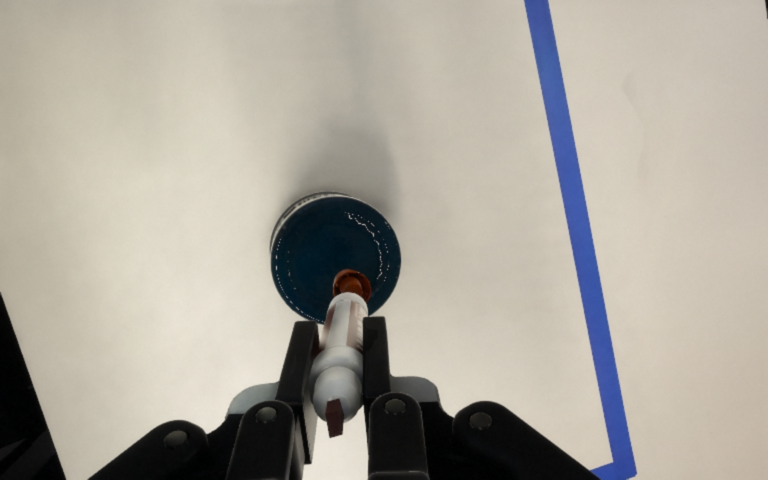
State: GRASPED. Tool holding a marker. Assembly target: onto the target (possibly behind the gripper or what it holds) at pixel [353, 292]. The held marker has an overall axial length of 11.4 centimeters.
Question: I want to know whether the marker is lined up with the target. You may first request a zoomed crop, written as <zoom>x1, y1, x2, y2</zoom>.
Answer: <zoom>290, 260, 390, 360</zoom>
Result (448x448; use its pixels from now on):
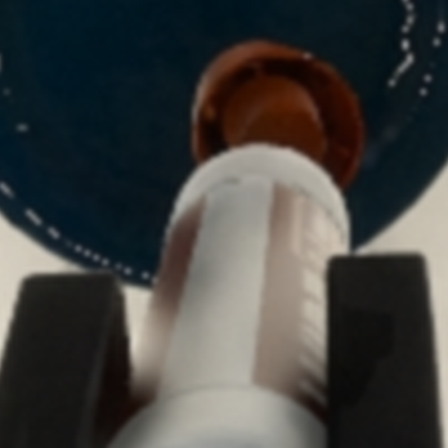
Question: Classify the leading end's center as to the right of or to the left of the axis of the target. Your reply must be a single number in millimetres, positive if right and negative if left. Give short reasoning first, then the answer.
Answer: Leading end at (260, 231), target at (285, 146)
Gap along the axis ≈ 10.7 mm
Pushed straight on, it lands at (249, 208)
Its miss has a component of 36.1 px left
Scale that way ≈ 9.39 px/mm
Offset = 36.1 / 9.39 = 3.8 mm
Answer: -3.8
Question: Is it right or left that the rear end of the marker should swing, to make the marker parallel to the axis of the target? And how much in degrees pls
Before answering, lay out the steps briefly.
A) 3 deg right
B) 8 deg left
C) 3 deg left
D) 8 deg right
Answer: Leading end at (260, 231)
50 mm back along its center line: (241, 374)
If it were straight, that would be at (326, 373)
The difference has a component of 84.5 px left
At about 12.64 px/mm, that's 84.5 / 12.64 = 6.7 mm
Its rear end leans asin(6.7 / 50) = 8° that way, so its leading end points right
Answer: D
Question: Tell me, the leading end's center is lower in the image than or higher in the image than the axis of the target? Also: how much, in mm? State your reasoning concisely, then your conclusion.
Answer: Leading end at (260, 231), target at (285, 146)
Gap along the axis ≈ 10.7 mm
Pushed straight on, it lands at (249, 208)
Its miss has a component of 60.8 px toward the bottom of the picture
Scale that way ≈ 9.29 px/mm
Offset = 60.8 / 9.29 = 6.5 mm
Answer: 6.5 mm lower
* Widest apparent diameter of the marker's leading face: 177 px
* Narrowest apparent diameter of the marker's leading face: 172 px
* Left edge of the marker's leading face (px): (171, 232)
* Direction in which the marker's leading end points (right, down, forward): [-0.04, -0.08, 1.00]
